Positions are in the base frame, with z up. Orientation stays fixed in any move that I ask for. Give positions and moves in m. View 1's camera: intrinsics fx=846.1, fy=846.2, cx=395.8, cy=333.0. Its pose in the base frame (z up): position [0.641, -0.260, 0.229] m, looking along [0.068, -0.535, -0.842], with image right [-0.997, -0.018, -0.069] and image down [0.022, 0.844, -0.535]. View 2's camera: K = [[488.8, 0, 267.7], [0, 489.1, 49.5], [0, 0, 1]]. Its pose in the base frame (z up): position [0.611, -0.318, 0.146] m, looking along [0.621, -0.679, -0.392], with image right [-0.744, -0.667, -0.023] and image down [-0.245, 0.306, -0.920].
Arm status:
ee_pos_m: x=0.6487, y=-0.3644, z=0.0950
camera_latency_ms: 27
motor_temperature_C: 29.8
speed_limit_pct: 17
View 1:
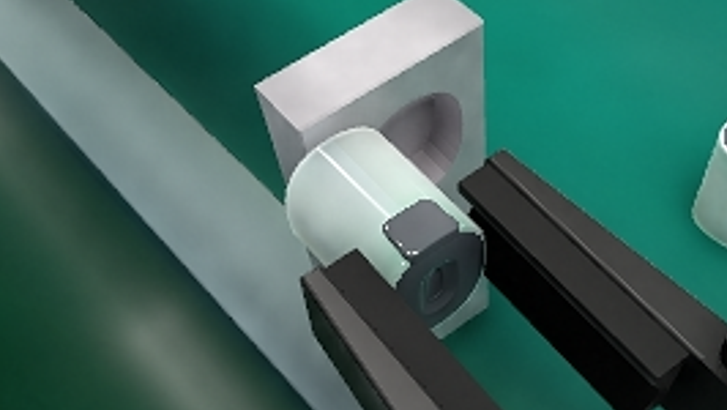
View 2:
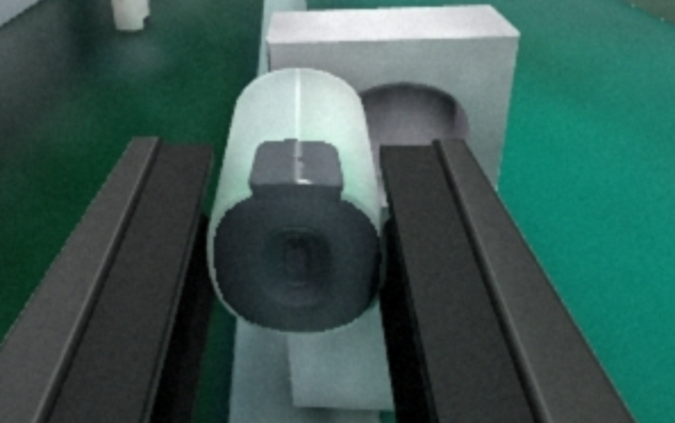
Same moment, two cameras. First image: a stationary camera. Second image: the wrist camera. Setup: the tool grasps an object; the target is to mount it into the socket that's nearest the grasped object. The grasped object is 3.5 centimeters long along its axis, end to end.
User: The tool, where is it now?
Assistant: x=0.6487, y=-0.3644, z=0.0950

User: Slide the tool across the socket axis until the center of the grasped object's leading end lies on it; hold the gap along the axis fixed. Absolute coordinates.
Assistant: x=0.6321, y=-0.3770, z=0.0917
